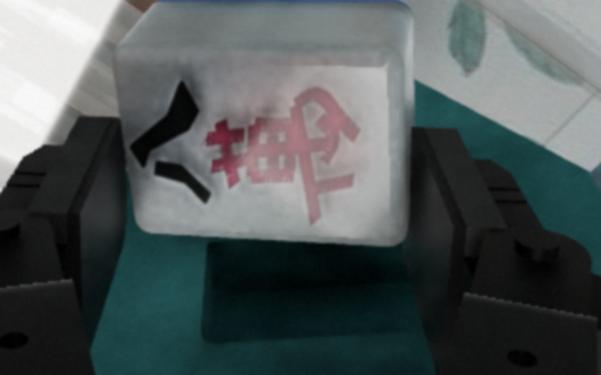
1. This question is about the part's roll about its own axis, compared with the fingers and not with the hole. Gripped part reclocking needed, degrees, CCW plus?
+11°
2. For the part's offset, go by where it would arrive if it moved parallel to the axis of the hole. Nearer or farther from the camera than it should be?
farther
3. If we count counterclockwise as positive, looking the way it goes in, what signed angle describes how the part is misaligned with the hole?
-12°
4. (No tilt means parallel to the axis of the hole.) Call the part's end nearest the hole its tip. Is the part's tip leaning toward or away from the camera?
It's leaning toward the camera.
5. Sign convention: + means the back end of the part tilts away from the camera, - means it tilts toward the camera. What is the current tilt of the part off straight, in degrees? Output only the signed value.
+2
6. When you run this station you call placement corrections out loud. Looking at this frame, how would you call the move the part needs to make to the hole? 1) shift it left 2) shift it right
2
